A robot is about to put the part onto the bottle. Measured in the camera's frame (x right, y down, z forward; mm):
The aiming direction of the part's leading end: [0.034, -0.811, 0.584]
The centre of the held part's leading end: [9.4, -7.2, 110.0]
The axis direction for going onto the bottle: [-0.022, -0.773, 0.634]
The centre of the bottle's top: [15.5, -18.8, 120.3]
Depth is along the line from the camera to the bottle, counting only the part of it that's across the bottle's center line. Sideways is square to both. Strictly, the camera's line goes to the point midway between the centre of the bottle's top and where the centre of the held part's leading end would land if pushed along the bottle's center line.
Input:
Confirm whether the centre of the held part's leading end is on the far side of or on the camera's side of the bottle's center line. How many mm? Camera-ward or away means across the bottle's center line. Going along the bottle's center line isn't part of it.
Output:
camera's side, 2 mm
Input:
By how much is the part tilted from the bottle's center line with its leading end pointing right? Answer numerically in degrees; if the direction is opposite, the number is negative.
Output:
+3.8
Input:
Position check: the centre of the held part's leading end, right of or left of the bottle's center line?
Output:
left
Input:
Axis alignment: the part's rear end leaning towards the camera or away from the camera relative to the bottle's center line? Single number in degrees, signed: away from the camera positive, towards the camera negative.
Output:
+3.0
